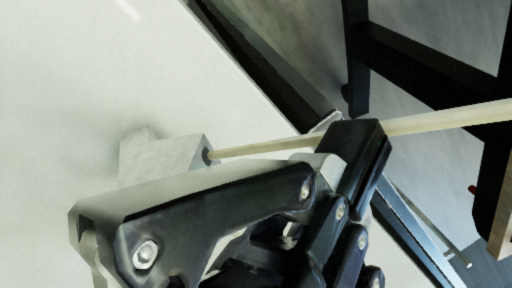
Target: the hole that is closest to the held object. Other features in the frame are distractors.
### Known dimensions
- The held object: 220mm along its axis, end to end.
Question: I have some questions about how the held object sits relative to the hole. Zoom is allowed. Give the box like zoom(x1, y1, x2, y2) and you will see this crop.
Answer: zoom(160, 110, 260, 210)
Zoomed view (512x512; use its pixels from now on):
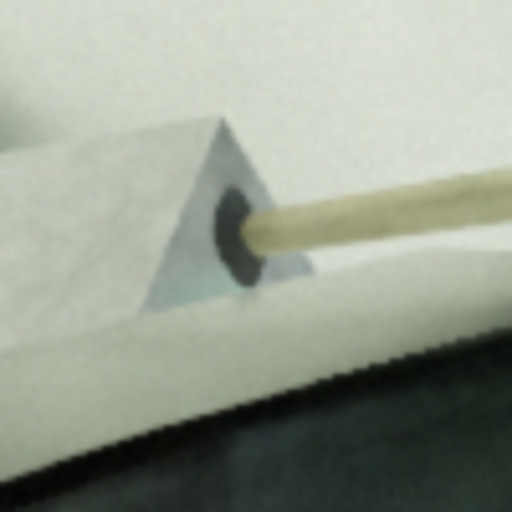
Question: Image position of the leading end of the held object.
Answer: (258, 234)
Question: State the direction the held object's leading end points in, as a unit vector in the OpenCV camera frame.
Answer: [-0.76, 0.13, 0.63]
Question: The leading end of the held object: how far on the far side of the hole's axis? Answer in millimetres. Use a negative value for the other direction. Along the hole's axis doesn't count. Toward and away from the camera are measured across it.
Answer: 0
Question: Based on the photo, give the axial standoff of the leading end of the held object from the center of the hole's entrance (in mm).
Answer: 2 mm
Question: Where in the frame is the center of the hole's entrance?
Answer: (240, 237)
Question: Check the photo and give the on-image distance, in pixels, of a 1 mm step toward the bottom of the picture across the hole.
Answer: 8.8
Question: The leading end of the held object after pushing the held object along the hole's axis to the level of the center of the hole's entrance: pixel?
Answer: (239, 237)
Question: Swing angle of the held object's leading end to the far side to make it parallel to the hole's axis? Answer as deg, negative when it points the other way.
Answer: -18
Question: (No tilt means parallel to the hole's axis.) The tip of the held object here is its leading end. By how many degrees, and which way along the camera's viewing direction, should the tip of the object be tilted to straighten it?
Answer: 18° toward the camera
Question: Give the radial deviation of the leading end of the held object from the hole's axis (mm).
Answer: 0 mm
